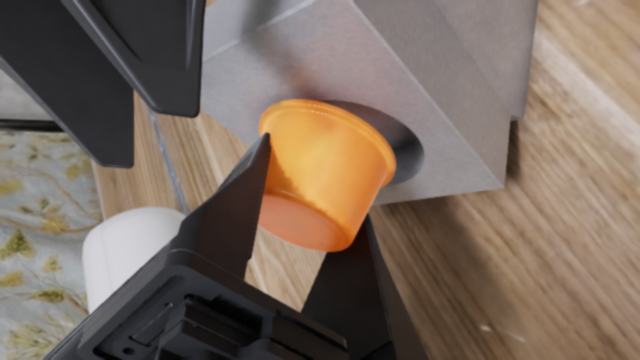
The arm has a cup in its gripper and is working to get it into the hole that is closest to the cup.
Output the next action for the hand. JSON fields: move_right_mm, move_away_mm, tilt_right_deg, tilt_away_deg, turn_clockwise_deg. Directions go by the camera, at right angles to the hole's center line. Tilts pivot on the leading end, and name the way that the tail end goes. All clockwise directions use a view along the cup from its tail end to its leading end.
{"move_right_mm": 10.0, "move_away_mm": 1.6, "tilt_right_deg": 6, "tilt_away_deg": 0, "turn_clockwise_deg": 0}
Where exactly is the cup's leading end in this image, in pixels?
(326, 148)
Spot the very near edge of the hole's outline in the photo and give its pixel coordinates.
(364, 105)
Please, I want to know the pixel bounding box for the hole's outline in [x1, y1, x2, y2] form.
[279, 100, 424, 186]
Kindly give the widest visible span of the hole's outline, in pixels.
149 px
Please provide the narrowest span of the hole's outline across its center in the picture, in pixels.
80 px
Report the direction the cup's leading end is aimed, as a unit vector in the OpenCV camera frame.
[0.34, -0.82, 0.46]
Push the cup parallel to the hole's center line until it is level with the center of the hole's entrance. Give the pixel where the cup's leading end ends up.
(328, 140)
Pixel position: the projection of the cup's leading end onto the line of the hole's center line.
(348, 156)
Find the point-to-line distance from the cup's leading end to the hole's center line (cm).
1.01 cm
